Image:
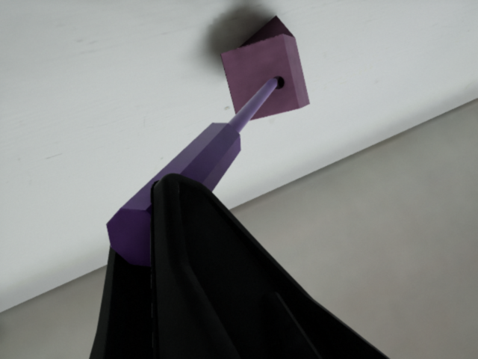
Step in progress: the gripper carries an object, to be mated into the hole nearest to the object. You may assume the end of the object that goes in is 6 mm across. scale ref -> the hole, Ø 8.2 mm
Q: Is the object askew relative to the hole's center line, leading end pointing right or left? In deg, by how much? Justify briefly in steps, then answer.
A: Leading end at (275,79)
50 mm back along its center line: (260,97)
If it were straight, that would be at (251,82)
The difference has a component of 8.7 px right
At about 1.87 px/mm, that's 8.7 / 1.87 = 4.7 mm
Its rear end leans asin(4.7 / 50) = 5° that way, so its leading end points left
Final answer: Left, 5°
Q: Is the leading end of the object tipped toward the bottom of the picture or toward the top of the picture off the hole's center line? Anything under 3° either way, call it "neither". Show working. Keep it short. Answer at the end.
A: Leading end at (275,79)
50 mm back along its center line: (260,97)
If it were straight, that would be at (251,82)
The difference has a component of 15.1 px toward the bottom of the picture
At about 2.0 px/mm, that's 15.1 / 2.0 = 7.6 mm
Its rear end leans asin(7.6 / 50) = 9° that way, so its leading end points toward the top of the picture
Final answer: Up
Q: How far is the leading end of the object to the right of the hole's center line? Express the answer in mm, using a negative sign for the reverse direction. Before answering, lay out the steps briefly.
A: Leading end at (275,79), hole at (277,82)
Gap along the axis ≈ 3.3 mm
Pushed straight in, it lands at (276,79)
Its miss has a component of 1.2 px left
Scale that way ≈ 1.55 px/mm
Offset = 1.2 / 1.55 = 0.8 mm
Final answer: -0.8
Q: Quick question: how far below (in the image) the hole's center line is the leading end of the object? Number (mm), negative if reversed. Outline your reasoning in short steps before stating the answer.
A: Leading end at (275,79), hole at (277,82)
Gap along the axis ≈ 3.3 mm
Pushed straight in, it lands at (276,79)
Its miss has a component of 2.9 px toward the top of the picture
Scale that way ≈ 1.64 px/mm
Offset = 2.9 / 1.64 = 1.8 mm
Final answer: -1.8
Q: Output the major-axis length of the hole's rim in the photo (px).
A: 13 px
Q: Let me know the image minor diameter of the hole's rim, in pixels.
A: 13 px
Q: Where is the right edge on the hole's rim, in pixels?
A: (284,82)
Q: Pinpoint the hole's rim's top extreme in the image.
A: (278,75)
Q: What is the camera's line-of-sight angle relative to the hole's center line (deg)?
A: 14°
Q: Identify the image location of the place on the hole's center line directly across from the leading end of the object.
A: (276,82)
